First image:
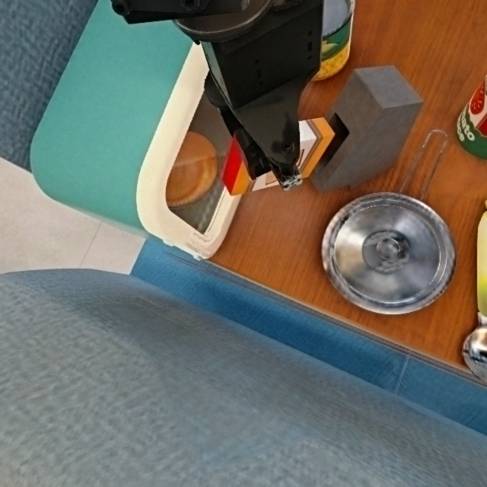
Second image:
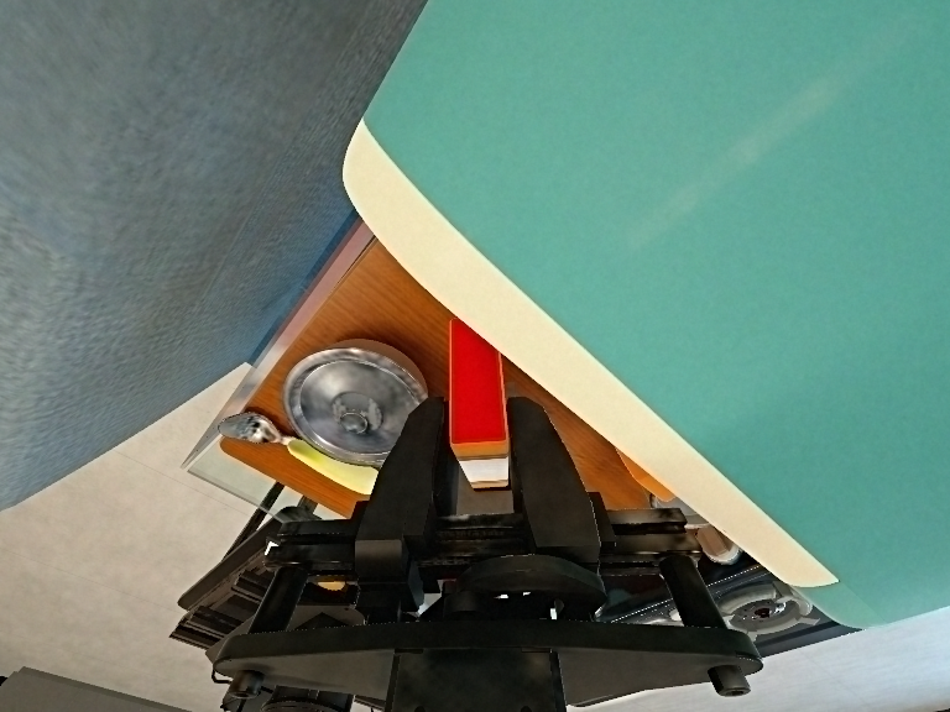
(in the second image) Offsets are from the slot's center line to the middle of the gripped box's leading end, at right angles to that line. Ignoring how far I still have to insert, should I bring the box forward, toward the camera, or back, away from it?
I should bring it back.
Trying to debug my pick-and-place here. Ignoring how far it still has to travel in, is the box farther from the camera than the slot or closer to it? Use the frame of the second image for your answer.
Closer
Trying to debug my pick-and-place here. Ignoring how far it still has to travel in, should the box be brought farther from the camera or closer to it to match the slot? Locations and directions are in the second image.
Farther
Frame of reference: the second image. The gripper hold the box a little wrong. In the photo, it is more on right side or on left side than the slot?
Left side
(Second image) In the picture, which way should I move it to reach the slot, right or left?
right
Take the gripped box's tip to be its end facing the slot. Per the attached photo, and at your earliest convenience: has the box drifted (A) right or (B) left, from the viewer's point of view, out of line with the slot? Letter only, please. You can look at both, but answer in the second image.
B
